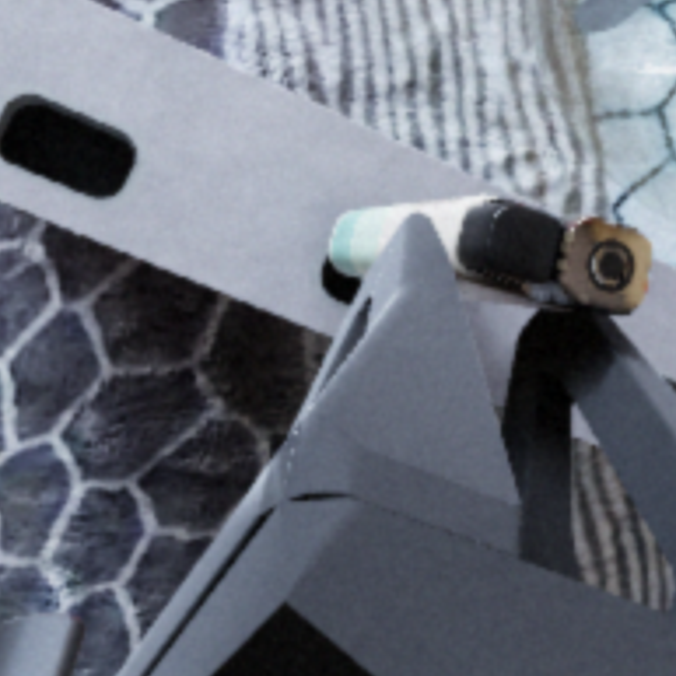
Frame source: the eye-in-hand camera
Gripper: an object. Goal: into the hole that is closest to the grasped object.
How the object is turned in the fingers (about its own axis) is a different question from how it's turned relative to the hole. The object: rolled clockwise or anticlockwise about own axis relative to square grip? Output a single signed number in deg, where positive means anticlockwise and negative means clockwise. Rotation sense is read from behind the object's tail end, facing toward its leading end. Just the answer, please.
7

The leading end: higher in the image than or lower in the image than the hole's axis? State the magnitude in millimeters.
higher, 6 mm

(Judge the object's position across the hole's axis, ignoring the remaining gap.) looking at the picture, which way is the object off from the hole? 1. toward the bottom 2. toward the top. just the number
2

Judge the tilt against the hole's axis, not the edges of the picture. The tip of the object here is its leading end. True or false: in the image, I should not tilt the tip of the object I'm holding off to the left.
True

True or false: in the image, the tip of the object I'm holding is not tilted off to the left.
False

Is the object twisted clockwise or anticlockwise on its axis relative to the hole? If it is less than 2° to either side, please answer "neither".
anticlockwise

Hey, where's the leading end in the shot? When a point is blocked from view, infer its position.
x=389, y=252

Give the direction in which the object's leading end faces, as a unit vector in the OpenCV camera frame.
[-0.35, 0.11, 0.93]

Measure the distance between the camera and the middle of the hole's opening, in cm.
22.6 cm

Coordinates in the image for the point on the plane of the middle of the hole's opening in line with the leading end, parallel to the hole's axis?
x=387, y=252
